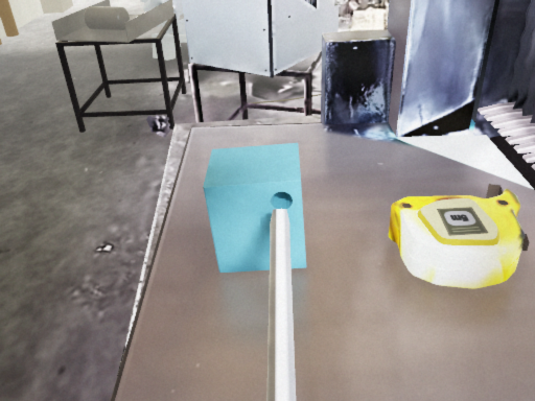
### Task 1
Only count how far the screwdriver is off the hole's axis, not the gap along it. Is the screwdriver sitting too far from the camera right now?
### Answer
No
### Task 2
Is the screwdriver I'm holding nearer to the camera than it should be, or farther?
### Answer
It's nearer than it should be.
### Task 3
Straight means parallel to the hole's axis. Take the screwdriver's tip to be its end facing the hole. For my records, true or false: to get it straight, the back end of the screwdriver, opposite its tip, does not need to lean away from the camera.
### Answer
False
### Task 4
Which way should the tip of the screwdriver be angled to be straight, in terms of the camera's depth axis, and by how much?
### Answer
Toward the camera, 2°
